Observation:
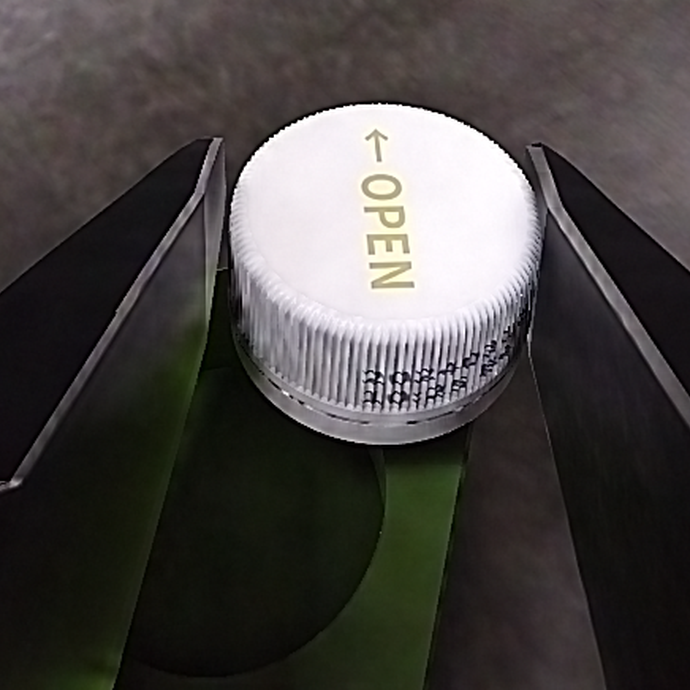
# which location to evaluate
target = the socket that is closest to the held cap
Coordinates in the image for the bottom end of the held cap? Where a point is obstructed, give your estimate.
(377, 309)
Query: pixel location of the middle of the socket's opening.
(222, 483)
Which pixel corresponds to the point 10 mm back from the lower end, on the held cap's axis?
(384, 241)
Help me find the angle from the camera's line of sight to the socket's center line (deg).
21
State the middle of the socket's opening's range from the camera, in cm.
12.5 cm
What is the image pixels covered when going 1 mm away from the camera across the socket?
11.0
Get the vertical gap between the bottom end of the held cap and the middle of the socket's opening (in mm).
6
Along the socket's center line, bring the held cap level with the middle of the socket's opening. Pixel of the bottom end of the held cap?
(376, 336)
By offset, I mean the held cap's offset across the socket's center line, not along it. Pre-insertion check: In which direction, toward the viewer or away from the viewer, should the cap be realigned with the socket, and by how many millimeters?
Toward the viewer, 13 mm
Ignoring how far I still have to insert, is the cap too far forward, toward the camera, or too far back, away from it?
It's too far back.
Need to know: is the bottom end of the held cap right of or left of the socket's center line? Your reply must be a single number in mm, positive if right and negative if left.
+16
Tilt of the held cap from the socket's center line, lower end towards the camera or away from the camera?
towards
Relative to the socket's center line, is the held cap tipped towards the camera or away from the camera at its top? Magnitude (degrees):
11° away
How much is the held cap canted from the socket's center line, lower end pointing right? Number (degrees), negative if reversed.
-3
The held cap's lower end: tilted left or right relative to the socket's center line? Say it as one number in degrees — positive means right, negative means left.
-3
